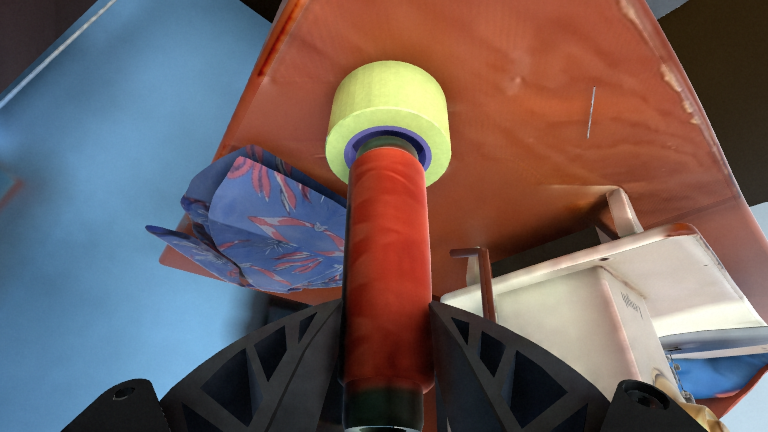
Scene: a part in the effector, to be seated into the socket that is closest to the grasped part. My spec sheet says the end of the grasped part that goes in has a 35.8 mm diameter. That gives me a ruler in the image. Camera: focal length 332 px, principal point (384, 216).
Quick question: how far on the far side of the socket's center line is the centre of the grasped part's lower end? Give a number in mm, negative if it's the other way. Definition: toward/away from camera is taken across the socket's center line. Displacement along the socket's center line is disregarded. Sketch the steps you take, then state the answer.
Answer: Leading end at (386, 161), socket at (387, 158)
Gap along the axis ≈ 4.0 mm
Pushed straight in, it lands at (387, 155)
Its miss has a component of 3.0 px to the near side
Scale that way ≈ 1.35 px/mm
Offset = 3.0 / 1.35 = 2.2 mm
=> -2.2
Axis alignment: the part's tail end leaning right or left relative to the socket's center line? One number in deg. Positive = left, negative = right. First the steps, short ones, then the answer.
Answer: Leading end at (386, 161)
50 mm back along its center line: (385, 241)
If it were straight, that would be at (383, 249)
The difference has a component of 1.5 px right
At about 2.41 px/mm, that's 1.5 / 2.41 = 0.6 mm
Its tail end leans asin(0.6 / 50) = 1° that way, so its leading end points left
=> -1
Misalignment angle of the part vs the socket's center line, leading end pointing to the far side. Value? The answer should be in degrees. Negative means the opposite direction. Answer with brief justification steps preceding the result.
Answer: If it were straight, the part would be seen about 47° from end-on
It's seen about 40° from end-on
Its tail end leans 47 - 40 = 7° to the near side, so its leading end points to the far side
=> 7
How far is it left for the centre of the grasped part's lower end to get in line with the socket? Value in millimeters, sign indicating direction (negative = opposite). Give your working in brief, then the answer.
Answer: Leading end at (386, 161), socket at (387, 158)
Gap along the axis ≈ 4.0 mm
Pushed straight in, it lands at (387, 155)
Its miss has a component of 0.6 px left
Scale that way ≈ 1.94 px/mm
Offset = 0.6 / 1.94 = 0.3 mm
=> -0.3
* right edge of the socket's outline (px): (425, 160)
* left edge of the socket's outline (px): (349, 157)
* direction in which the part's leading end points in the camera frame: [0.02, -0.76, 0.65]
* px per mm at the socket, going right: 1.9
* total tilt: 7 deg
